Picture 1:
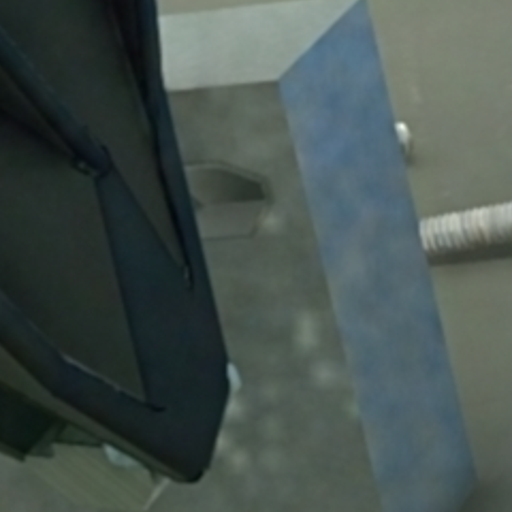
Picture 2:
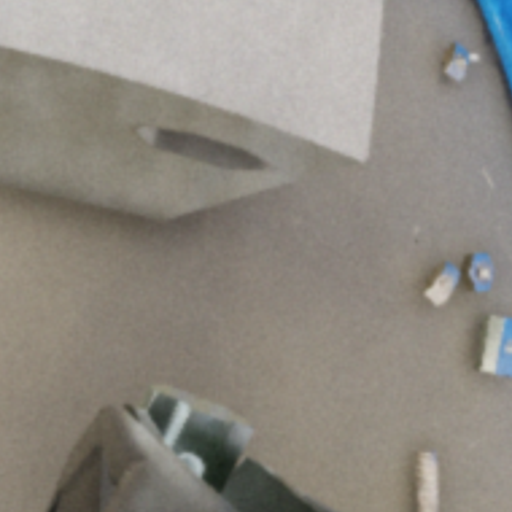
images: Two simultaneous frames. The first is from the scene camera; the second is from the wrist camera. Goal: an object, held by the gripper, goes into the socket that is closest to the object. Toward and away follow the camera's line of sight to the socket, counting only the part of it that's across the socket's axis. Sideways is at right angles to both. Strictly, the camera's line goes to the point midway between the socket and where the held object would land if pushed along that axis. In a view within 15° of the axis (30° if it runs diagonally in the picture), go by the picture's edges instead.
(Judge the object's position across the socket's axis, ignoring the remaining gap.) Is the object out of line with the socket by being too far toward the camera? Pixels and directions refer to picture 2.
No

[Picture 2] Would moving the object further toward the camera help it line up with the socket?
Yes

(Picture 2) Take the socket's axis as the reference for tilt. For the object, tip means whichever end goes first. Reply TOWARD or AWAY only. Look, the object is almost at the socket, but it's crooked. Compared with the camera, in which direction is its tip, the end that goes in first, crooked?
TOWARD

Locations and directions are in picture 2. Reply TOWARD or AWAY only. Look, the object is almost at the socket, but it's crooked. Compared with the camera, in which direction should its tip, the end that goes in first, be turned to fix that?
AWAY

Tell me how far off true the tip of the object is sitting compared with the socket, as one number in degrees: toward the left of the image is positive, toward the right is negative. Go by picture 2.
-15°

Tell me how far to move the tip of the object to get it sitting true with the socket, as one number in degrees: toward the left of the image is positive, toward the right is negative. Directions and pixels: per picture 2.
15°
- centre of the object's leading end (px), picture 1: (178, 373)
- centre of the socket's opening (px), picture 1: (200, 201)
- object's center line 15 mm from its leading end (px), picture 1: (111, 452)
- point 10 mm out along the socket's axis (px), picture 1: (170, 232)
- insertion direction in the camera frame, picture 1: [0.38, -0.36, 0.85]
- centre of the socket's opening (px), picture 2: (203, 150)
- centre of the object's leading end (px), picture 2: (202, 404)
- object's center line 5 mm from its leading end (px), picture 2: (188, 432)
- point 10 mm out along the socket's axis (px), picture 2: (190, 218)
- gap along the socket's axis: 35.9 mm
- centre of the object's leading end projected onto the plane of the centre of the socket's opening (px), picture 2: (244, 179)
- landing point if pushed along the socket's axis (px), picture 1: (285, 250)
